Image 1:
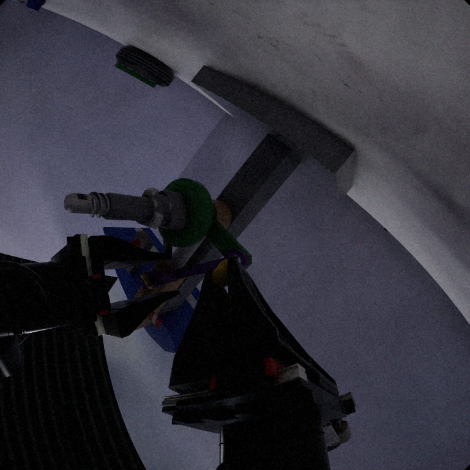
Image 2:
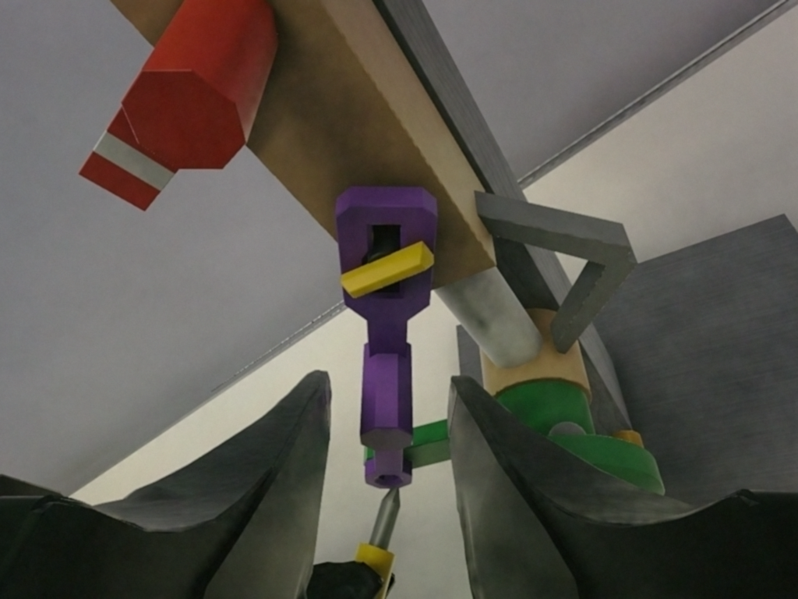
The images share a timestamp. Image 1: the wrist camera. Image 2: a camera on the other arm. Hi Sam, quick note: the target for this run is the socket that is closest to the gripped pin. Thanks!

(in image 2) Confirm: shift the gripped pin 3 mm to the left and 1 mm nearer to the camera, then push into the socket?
No. Swing the gripped pin's back end 17° to the right and 12° nearer to the camera, pivoting on its leading end. Then make that move, and slide it straight in.
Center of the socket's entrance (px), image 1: [235, 260]
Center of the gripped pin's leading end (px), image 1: [234, 257]
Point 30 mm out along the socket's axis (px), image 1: [216, 264]
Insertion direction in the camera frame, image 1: [0.48, 0.01, 0.88]
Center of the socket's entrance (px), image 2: [388, 480]
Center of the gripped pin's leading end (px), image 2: [395, 487]
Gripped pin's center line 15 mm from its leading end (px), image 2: [383, 528]
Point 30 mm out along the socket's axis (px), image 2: [388, 565]
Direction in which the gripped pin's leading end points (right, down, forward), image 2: [0.29, -0.85, 0.45]
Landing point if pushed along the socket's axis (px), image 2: [395, 481]
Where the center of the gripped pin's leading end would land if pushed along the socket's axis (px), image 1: [235, 257]
